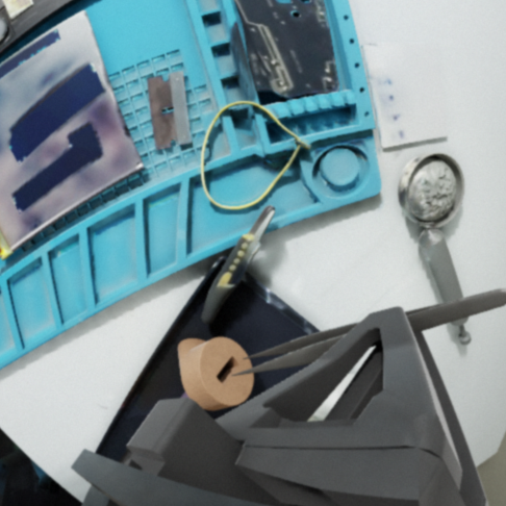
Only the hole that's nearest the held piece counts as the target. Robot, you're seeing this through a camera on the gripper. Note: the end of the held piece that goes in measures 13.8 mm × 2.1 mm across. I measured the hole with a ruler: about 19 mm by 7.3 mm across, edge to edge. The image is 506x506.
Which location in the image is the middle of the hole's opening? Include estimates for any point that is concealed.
(228, 370)
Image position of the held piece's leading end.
(237, 367)
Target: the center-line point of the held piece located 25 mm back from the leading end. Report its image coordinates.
(271, 358)
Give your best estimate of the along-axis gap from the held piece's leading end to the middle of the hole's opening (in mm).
12.0 mm
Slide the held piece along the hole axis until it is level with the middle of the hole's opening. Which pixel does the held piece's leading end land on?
(223, 372)
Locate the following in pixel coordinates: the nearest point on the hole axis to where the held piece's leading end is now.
(242, 365)
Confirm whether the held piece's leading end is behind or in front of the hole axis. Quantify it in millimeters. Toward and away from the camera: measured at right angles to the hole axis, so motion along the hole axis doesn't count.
in front, 3.8 mm
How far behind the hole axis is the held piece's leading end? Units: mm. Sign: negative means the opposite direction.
-3.8
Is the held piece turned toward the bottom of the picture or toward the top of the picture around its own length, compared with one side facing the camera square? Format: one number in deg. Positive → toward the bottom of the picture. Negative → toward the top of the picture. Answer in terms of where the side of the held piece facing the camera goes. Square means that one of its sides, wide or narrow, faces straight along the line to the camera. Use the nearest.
32
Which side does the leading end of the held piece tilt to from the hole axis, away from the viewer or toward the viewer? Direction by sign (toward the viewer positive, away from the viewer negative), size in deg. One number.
-1
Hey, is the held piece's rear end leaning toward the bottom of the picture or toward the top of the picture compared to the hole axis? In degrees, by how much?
down, 4 deg
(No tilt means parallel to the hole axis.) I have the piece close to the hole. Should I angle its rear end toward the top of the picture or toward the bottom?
Top
